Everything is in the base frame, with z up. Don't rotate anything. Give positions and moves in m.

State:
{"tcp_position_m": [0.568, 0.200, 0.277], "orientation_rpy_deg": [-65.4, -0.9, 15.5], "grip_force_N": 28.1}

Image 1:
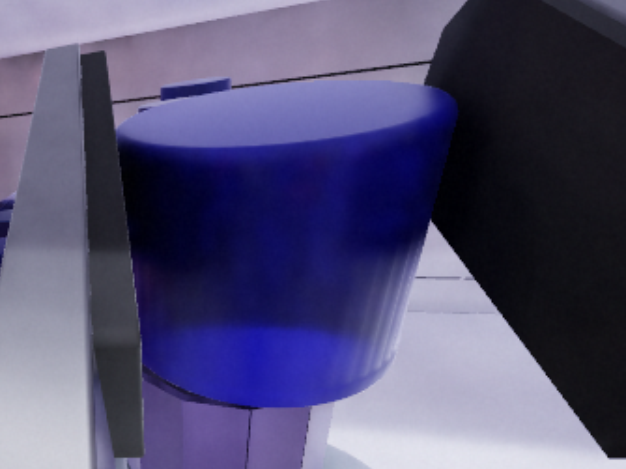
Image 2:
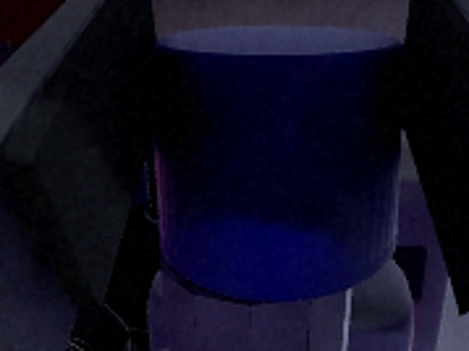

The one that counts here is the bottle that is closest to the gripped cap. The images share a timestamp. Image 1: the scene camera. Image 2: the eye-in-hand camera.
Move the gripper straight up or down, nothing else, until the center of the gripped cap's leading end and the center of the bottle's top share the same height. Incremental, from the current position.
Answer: [0.000, 0.000, -0.003]
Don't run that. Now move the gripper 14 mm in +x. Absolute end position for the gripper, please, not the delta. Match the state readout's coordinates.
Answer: [0.582, 0.200, 0.277]
